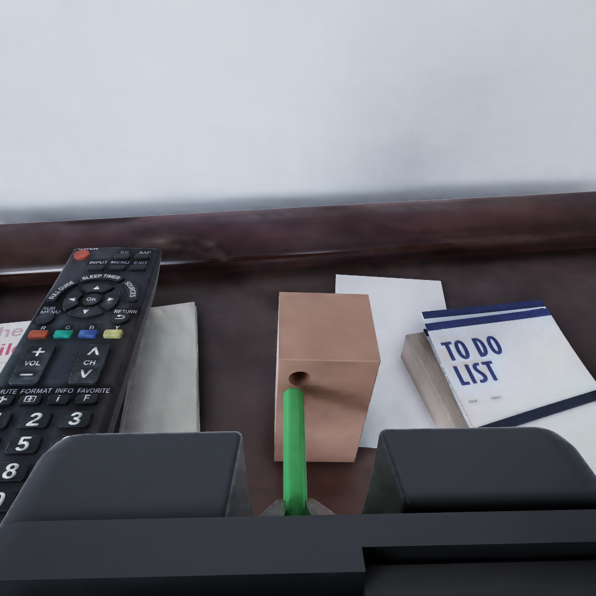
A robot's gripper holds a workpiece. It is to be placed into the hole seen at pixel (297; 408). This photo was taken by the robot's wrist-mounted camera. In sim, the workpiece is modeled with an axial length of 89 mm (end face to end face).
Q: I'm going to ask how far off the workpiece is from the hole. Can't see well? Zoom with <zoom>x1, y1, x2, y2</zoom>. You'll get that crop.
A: <zoom>210, 330, 350, 470</zoom>
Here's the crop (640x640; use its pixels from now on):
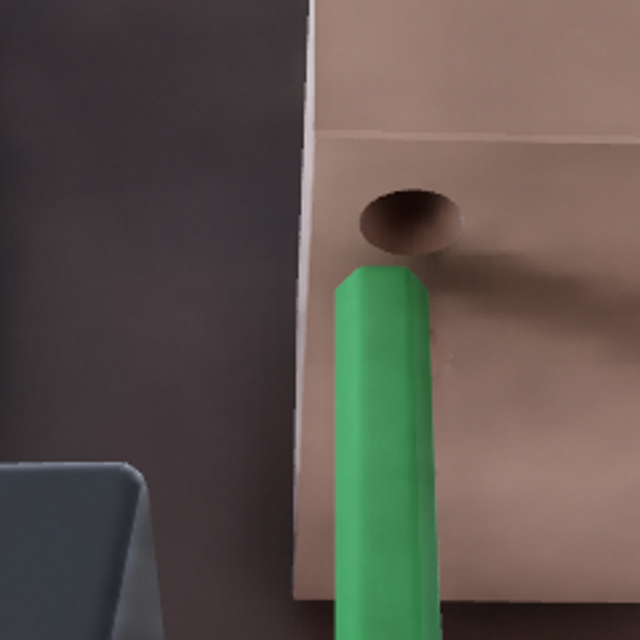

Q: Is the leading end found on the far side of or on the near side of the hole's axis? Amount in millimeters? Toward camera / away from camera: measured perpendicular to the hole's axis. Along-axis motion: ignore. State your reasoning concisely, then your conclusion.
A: Leading end at [381, 287], hole at [399, 355]
Gap along the axis ≈ 3.7 mm
Pushed straight in, it lands at [381, 252]
Its miss has a component of 104.0 px to the near side
Scale that way ≈ 6.93 px/mm
Offset = 104.0 / 6.93 = 15.0 mm
So: 15.0 mm to the near side

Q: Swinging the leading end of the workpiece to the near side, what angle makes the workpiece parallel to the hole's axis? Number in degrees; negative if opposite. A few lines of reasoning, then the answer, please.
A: Leading end at [381, 287]
20 mm back along its center line: [385, 502]
If it were straight, that would be at [385, 499]
The difference has a component of 3.6 px to the far side
At about 7.06 px/mm, that's 3.6 / 7.06 = 0.5 mm
Its tail end leans asin(0.5 / 20) = 1° that way, so its leading end points to the near side
So: -1

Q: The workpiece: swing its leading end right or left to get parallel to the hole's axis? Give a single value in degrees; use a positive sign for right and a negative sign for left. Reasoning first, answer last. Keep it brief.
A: Leading end at [381, 287]
20 mm back along its center line: [385, 502]
If it were straight, that would be at [385, 499]
The difference has a component of 0.4 px right
At about 13.02 px/mm, that's 0.4 / 13.02 = 0.0 mm
Its tail end leans asin(0.0 / 20) = 0° that way
So: 0
